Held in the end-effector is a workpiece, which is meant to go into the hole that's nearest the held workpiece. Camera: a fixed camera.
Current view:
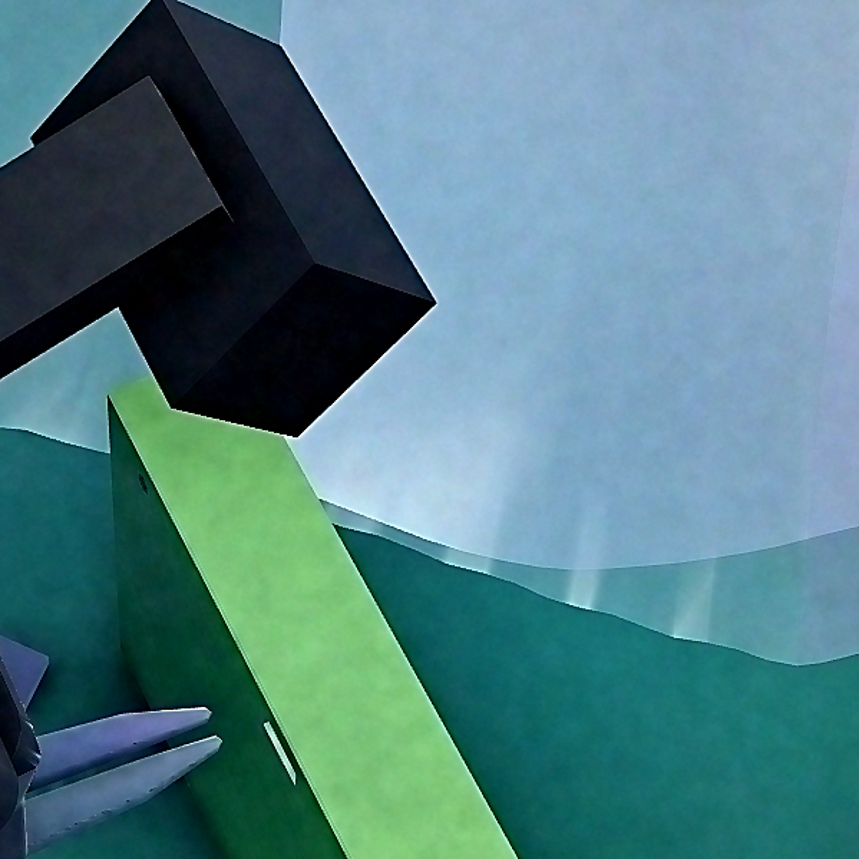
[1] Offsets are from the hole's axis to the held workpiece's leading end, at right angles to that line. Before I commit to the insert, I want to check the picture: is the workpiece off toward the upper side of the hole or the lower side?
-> It's off toward the upper side in the picture.
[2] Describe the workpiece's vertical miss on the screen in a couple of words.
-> Too far up
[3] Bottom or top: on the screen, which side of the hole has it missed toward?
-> top
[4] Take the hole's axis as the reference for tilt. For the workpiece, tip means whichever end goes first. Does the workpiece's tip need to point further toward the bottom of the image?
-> No
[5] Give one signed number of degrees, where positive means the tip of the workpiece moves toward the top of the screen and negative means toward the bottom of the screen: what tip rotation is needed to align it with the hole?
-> 2.0
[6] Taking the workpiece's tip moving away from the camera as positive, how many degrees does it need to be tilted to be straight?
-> -4.5°
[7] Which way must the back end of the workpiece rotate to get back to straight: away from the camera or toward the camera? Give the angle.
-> Away from the camera, 4.5°
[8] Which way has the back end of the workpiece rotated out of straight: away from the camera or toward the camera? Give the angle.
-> Toward the camera, 4.5°
